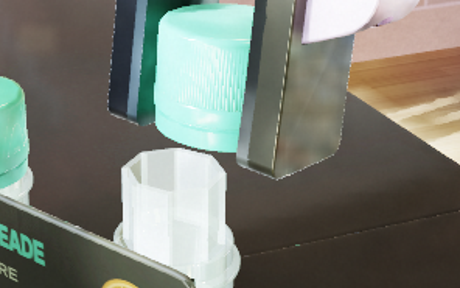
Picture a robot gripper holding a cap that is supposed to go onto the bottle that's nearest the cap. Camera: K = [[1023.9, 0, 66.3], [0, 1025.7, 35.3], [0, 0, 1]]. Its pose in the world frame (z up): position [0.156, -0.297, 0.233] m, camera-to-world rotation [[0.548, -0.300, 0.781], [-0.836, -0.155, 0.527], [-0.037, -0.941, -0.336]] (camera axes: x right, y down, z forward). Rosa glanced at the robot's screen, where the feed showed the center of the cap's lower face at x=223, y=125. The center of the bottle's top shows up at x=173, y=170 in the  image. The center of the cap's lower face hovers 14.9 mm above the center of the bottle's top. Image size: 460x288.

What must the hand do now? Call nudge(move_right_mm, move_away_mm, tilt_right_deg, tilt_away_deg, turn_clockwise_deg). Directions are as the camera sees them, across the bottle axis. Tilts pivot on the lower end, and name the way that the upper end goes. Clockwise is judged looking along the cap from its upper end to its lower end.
nudge(-9.3, 11.0, -2, -3, 0)

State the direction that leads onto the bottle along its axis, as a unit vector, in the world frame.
[0.00, 0.00, -1.00]

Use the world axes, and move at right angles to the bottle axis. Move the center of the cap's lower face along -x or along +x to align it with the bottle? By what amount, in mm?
+x, 5.7 mm

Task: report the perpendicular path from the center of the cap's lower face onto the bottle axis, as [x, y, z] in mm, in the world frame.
[5.7, 13.2, 0.0]

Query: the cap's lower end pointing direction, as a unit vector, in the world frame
[-0.06, 0.02, -1.00]

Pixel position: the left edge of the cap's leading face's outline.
x=155, y=121

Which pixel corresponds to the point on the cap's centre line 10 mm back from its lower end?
x=226, y=73

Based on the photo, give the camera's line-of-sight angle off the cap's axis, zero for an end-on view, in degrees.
68 degrees

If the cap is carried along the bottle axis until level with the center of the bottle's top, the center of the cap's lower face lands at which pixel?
x=222, y=198
